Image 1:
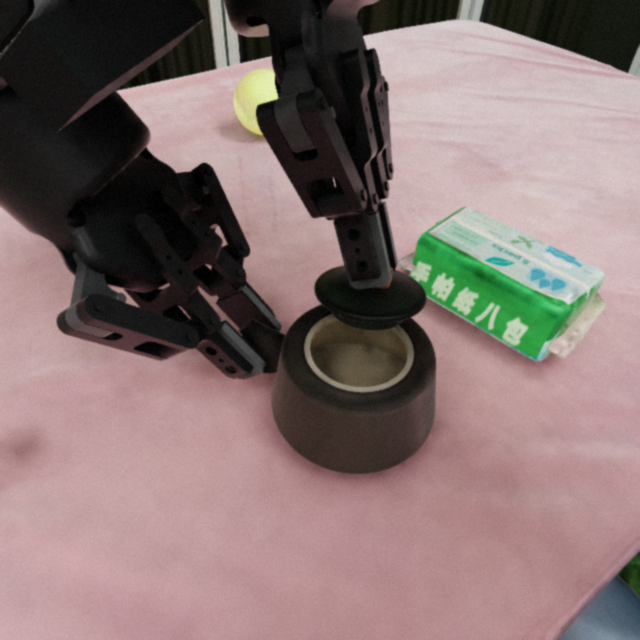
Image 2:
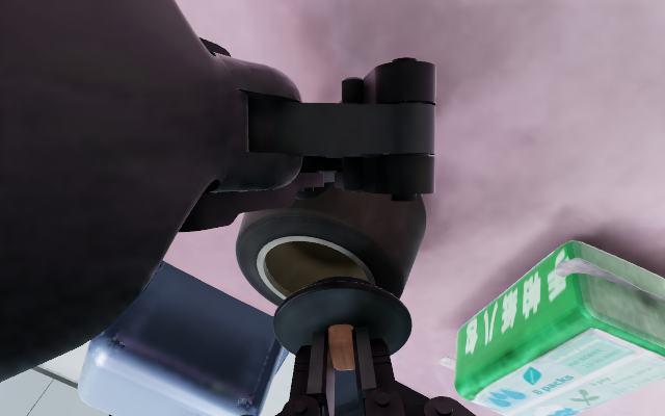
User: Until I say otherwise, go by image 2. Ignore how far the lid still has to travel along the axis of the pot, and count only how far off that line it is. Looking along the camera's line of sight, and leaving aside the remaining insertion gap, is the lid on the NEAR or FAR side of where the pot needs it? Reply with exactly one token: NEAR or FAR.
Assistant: NEAR

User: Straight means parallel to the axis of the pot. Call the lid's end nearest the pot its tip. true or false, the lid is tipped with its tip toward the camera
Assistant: false

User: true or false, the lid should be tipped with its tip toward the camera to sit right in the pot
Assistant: true

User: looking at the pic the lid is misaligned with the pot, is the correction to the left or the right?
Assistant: to the left

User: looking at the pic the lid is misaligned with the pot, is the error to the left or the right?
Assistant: to the right

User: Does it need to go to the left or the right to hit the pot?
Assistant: left

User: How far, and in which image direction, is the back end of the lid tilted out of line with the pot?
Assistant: 12° to the right

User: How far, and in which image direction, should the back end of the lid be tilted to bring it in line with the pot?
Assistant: 12° to the left
